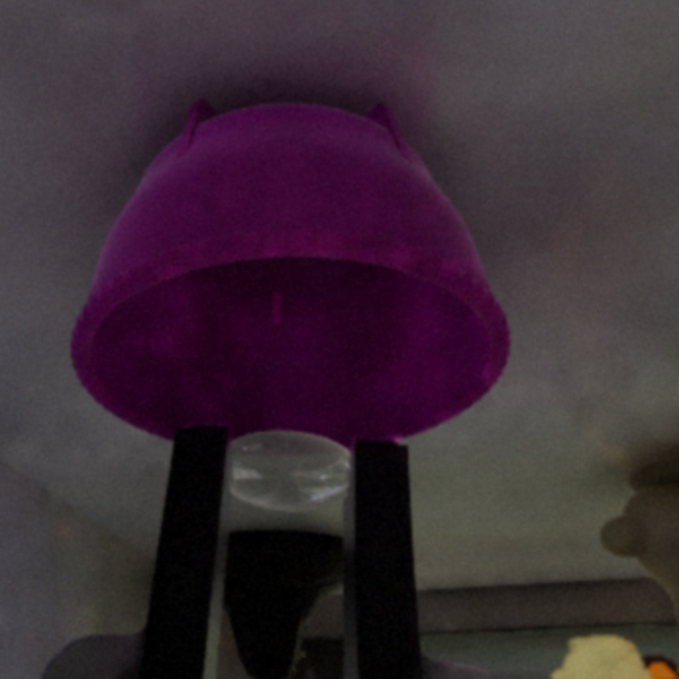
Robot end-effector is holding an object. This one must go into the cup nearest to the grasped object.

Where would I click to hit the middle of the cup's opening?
(288, 377)
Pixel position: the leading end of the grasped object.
(287, 454)
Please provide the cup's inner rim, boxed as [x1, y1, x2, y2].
[88, 259, 490, 452]
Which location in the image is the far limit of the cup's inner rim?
(290, 452)
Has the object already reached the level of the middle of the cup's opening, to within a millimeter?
no
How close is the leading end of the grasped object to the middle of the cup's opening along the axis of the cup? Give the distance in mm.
5.0 mm
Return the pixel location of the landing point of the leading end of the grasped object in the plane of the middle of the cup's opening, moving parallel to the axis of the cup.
(287, 423)
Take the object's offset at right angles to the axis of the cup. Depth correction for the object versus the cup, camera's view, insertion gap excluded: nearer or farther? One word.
nearer
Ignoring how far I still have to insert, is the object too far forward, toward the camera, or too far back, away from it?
It's too far back.
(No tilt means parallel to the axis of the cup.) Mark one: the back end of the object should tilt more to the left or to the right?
right
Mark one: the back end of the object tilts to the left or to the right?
left
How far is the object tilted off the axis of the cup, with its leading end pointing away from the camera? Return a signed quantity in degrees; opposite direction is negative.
1
